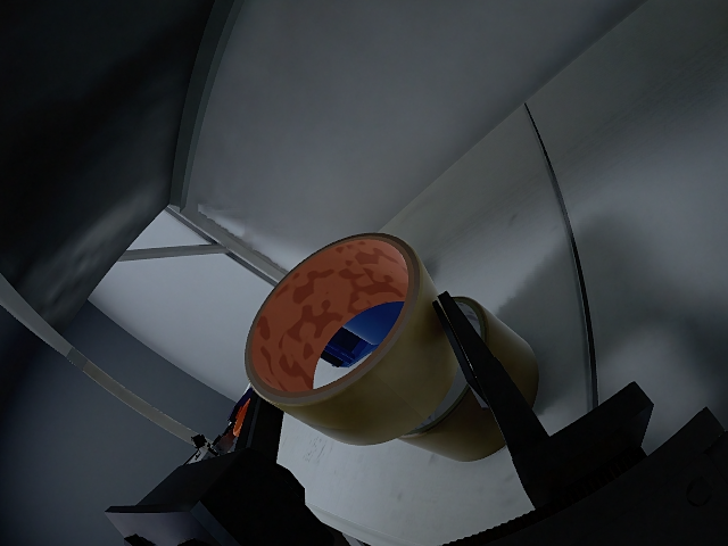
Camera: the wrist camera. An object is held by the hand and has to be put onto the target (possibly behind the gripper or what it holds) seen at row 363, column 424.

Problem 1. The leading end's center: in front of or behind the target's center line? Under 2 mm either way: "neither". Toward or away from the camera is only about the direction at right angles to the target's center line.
neither
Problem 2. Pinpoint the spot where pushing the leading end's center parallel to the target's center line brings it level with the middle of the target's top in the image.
(412, 382)
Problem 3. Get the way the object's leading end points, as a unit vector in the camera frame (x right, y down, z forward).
[0.49, 0.66, 0.57]
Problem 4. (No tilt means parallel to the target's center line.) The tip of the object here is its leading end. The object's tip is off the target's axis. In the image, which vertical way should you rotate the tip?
Up
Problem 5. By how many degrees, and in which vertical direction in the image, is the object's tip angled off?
11° down
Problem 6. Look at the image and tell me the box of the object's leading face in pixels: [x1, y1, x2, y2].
[305, 293, 460, 446]
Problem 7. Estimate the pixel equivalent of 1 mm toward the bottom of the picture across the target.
1.9
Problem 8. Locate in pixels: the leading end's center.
(375, 361)
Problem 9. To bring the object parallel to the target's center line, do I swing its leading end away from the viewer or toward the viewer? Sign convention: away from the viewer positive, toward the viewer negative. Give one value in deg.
-24
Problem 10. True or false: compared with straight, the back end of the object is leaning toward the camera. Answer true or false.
true
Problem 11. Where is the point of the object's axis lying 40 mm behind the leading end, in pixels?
(330, 315)
